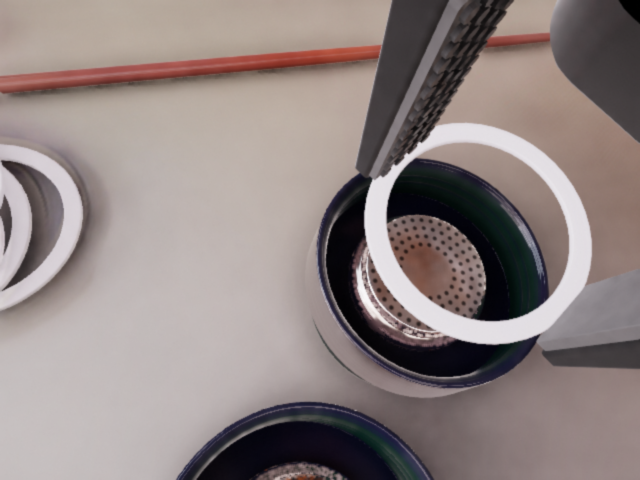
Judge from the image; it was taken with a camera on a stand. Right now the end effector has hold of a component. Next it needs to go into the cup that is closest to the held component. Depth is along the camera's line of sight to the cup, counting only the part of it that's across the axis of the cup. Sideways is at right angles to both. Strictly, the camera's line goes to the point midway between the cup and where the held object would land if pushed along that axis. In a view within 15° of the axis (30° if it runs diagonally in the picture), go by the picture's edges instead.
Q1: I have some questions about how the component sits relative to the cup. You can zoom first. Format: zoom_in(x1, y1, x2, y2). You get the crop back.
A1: zoom_in(250, 90, 640, 480)
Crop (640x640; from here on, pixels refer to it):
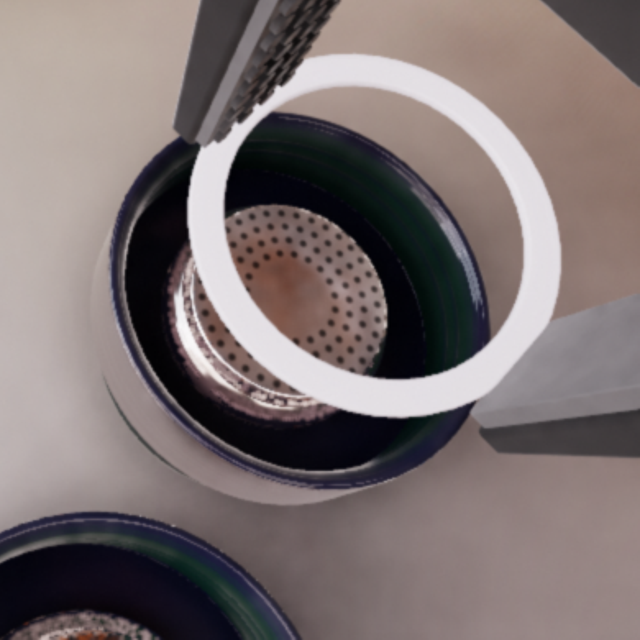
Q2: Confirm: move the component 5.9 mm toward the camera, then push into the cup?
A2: No. Tilt the component's rear end 6.8 degrees away from the camera, pivoting on its leading end. Then make that move, and slide it straight in.
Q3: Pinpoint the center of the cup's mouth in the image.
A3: (306, 282)
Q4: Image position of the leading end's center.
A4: (374, 225)
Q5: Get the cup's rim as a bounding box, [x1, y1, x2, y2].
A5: [119, 118, 482, 478]
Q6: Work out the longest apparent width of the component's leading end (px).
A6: 388 px
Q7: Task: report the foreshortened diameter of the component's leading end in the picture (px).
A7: 335 px
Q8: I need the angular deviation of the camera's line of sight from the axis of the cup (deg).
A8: 31.8 degrees
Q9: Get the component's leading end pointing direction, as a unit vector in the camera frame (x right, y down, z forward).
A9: [-0.11, 0.32, 0.94]
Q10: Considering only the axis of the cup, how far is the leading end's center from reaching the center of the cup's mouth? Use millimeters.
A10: 16.1 mm
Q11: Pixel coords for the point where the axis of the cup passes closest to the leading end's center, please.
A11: (348, 244)
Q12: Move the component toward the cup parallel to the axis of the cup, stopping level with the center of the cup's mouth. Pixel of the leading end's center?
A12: (330, 265)
